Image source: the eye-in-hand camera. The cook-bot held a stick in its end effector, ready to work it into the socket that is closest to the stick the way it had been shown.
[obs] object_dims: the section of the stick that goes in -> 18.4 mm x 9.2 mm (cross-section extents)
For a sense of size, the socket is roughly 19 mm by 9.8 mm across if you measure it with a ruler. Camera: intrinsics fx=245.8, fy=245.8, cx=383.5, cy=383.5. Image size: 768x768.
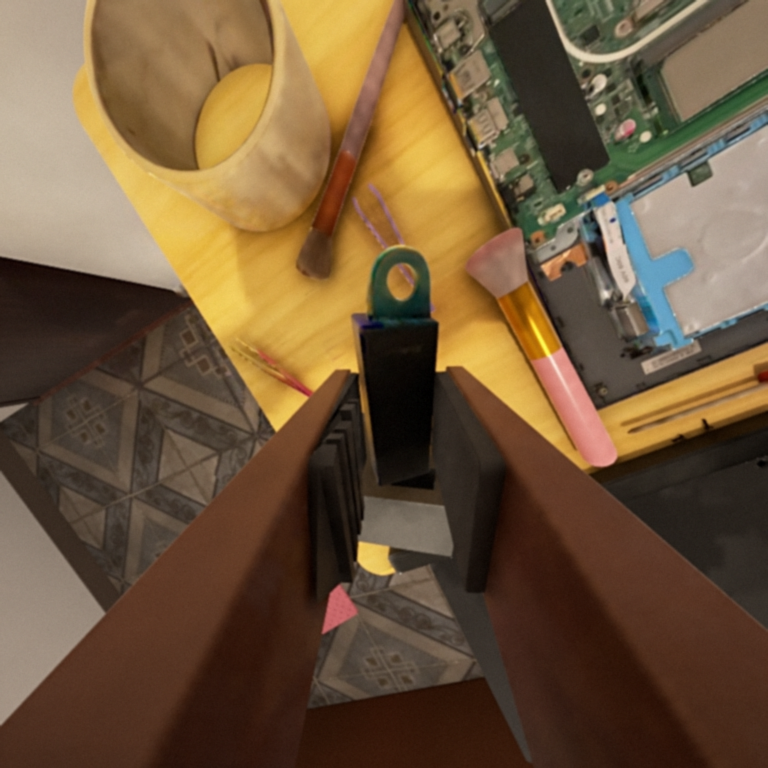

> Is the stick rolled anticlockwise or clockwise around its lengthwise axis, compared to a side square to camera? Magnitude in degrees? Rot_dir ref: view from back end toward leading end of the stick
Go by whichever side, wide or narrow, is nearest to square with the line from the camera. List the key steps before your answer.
Across its leading end, its midline runs from (375, 477) to (424, 462)
Square to the camera, that would run from (374, 469) to (426, 469)
So it's rolled about 19° anticlockwise
Answer: 19 deg anticlockwise
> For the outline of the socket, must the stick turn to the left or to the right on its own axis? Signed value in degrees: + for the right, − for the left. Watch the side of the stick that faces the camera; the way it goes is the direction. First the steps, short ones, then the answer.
Across its leading end, its midline runs from (375, 477) to (424, 462)
Matched to the socket, that would run from (374, 466) to (426, 472)
So it's rolled about 26° to the right
Answer: -26
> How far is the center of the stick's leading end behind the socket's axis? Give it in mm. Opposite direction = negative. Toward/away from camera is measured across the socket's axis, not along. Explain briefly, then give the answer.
Leading end at (400, 469), socket at (411, 476)
Gap along the axis ≈ 12.2 mm
Pushed straight in, it lands at (401, 490)
Its miss has a component of 14.5 px toward the viewer
Scale that way ≈ 2.31 px/mm
Offset = 14.5 / 2.31 = 6.3 mm
Answer: -6.3
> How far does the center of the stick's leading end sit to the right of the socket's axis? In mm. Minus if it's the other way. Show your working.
Leading end at (400, 469), socket at (411, 476)
Gap along the axis ≈ 12.2 mm
Pushed straight in, it lands at (401, 490)
Its miss has a component of 10.3 px to the left
Scale that way ≈ 2.62 px/mm
Offset = 10.3 / 2.62 = 3.9 mm
Answer: -3.9
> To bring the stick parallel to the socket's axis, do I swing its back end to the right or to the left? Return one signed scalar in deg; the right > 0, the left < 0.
0
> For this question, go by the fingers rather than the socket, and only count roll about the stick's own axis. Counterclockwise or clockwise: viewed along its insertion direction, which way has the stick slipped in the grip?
It has slipped counterclockwise in the grip.
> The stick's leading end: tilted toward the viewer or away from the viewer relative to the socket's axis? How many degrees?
0 deg
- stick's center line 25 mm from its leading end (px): (399, 414)
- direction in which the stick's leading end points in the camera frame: [0.05, 0.83, 0.55]
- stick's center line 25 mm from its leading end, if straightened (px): (398, 414)
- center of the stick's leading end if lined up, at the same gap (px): (411, 455)
